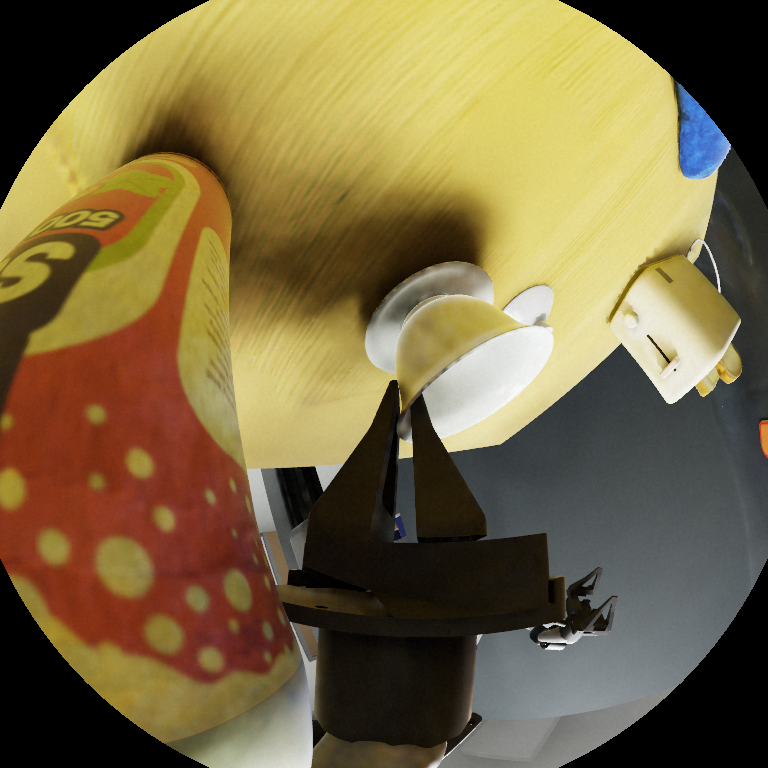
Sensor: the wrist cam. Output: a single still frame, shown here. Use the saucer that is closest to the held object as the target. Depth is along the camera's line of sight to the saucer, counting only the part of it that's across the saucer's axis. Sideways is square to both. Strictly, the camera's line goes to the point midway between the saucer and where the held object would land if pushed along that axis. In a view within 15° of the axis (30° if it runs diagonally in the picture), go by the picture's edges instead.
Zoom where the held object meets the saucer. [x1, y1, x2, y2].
[250, 140, 550, 440]
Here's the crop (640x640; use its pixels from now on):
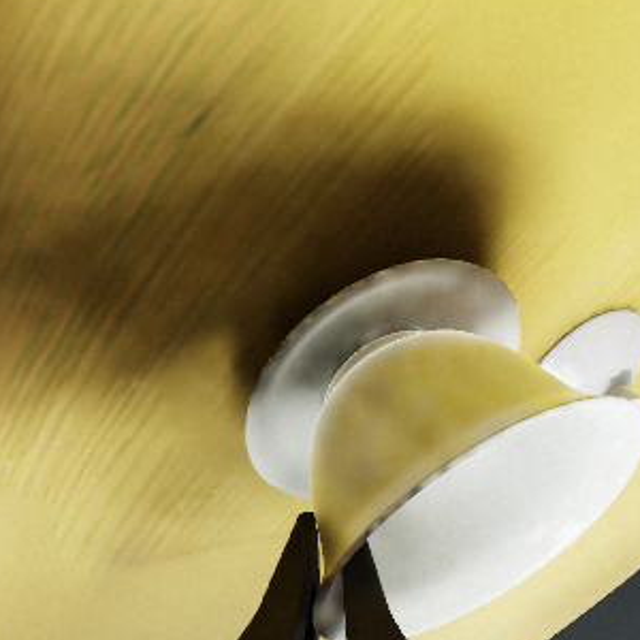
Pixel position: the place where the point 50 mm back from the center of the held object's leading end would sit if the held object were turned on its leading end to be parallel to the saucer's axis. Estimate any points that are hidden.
(489, 533)
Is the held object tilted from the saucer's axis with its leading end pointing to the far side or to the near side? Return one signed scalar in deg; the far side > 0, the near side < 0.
-1
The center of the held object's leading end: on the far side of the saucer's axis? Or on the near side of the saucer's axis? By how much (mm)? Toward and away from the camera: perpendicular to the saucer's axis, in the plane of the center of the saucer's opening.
near side, 17.5 mm
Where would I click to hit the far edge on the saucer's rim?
(436, 453)
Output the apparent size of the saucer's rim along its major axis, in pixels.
287 px
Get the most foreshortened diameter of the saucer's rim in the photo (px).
174 px
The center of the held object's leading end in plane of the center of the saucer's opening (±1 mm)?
no
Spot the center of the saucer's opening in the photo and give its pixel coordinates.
(395, 395)
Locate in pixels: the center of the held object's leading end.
(386, 384)
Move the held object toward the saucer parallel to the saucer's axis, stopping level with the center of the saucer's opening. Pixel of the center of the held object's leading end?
(372, 365)
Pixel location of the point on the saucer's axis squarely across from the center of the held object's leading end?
(408, 413)
